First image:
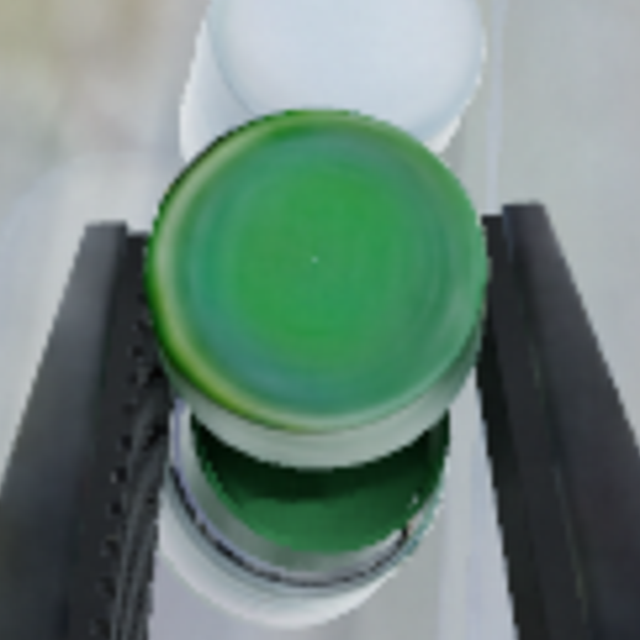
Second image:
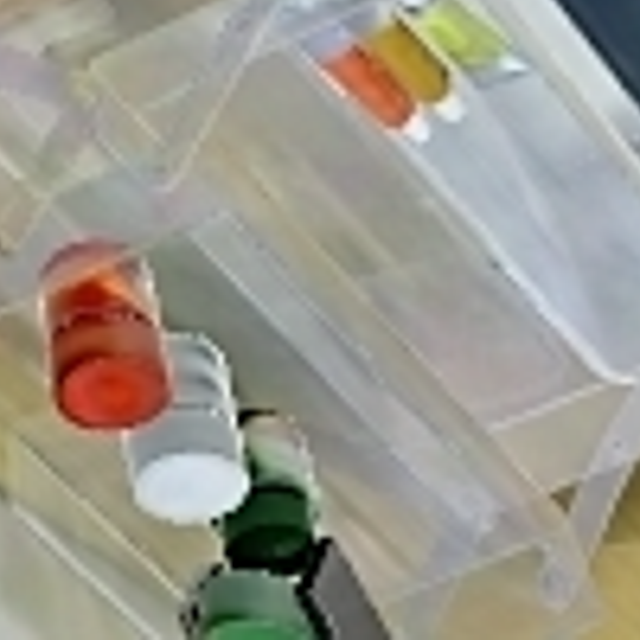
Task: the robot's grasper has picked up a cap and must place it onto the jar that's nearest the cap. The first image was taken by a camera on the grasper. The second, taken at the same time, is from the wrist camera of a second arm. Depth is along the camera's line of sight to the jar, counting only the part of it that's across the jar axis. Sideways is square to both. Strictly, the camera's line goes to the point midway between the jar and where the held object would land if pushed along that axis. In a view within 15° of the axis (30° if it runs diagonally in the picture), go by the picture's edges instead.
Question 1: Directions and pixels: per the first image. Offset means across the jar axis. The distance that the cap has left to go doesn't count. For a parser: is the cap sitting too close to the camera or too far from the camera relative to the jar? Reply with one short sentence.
It is too far from the camera.

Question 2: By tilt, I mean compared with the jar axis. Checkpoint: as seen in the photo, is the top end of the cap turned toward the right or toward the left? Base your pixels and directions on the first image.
left

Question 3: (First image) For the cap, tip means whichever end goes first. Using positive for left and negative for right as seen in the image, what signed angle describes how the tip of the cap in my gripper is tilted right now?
-11°
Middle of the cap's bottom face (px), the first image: (318, 302)
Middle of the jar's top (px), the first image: (321, 416)
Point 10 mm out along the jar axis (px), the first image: (339, 389)
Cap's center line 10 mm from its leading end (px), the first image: (315, 266)
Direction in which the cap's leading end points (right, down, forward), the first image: [0.05, 0.55, 0.83]
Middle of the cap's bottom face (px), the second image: (260, 598)
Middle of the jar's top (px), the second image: (272, 552)
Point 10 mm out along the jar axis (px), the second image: (281, 591)
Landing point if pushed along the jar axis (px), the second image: (249, 544)
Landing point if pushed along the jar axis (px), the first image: (296, 343)

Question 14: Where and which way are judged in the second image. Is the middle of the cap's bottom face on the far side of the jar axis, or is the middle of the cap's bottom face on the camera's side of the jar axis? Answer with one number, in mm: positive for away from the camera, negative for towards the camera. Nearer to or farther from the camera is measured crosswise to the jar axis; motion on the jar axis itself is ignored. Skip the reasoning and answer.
-5.5

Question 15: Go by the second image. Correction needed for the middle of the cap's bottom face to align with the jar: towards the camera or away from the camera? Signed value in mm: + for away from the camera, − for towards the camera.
5.5

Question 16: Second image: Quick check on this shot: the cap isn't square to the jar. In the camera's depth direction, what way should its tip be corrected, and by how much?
Away from the camera, 5°
